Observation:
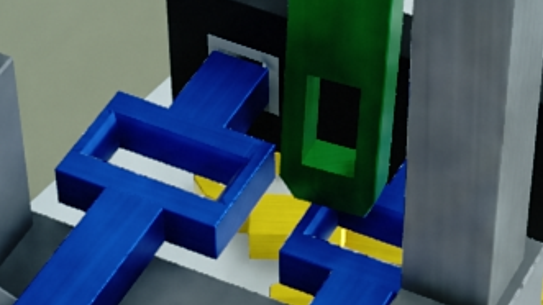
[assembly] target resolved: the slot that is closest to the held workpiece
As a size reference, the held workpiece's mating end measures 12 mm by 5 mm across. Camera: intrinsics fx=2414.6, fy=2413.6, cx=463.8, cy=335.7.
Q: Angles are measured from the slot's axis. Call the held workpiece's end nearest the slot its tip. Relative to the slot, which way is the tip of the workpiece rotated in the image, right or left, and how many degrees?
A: Left, 3 degrees

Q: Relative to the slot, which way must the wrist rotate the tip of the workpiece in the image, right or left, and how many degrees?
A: Right, 3 degrees

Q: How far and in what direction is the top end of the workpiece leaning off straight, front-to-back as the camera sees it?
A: 5° away from the camera

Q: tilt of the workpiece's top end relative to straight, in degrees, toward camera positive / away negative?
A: -5°

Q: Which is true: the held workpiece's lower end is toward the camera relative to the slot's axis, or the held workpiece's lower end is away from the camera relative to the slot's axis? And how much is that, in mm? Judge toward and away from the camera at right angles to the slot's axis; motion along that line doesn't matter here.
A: away, 3.5 mm

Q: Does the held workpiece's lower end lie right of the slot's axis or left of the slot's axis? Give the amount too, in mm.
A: left, 7.1 mm

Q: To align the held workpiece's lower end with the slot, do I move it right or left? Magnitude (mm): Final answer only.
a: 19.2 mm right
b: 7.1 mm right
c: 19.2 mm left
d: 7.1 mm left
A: b

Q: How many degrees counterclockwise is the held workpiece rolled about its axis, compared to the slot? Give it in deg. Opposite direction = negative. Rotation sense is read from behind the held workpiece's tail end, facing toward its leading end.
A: 6

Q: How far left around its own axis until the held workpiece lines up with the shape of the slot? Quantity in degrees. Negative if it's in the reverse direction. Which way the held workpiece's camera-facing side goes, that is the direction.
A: 6

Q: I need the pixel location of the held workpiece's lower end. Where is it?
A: (331, 204)

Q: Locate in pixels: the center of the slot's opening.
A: (390, 236)

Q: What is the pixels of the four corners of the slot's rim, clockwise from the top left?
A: (335, 194), (471, 241), (447, 280), (310, 232)

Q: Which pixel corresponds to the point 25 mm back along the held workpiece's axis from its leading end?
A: (343, 33)

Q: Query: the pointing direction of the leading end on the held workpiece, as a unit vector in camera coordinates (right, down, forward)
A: [-0.09, 0.73, 0.68]

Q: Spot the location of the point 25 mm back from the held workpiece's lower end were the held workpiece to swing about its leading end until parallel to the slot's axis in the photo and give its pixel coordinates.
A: (333, 46)

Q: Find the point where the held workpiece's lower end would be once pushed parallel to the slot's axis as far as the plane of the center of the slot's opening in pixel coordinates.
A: (331, 214)
